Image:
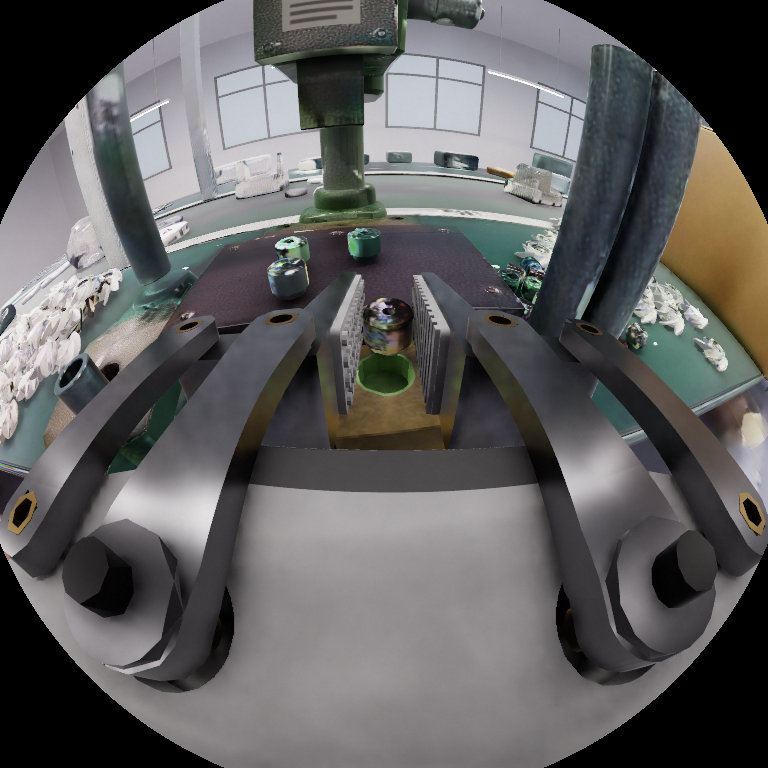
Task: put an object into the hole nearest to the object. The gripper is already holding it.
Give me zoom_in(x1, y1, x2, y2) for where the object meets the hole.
zoom_in(340, 280, 460, 400)
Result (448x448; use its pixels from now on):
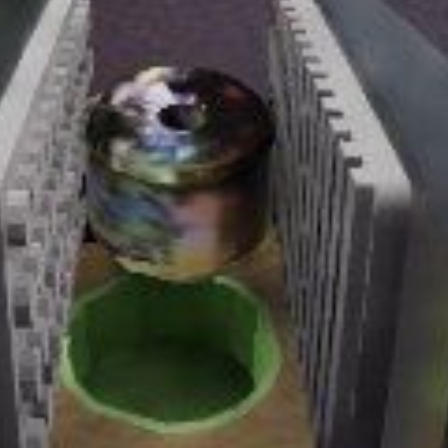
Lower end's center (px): [179, 242]
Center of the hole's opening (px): [169, 343]
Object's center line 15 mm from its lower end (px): [180, 129]
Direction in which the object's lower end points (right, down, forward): [0.00, 0.63, 0.78]
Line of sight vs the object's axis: 47°
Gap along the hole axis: 4 mm
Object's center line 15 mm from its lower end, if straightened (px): [181, 128]
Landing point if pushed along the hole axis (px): [178, 271]
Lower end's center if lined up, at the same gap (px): [169, 314]

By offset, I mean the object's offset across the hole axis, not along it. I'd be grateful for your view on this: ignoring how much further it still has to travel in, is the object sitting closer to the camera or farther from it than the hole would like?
farther

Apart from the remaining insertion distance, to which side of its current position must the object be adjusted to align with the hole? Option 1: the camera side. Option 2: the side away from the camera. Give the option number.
1
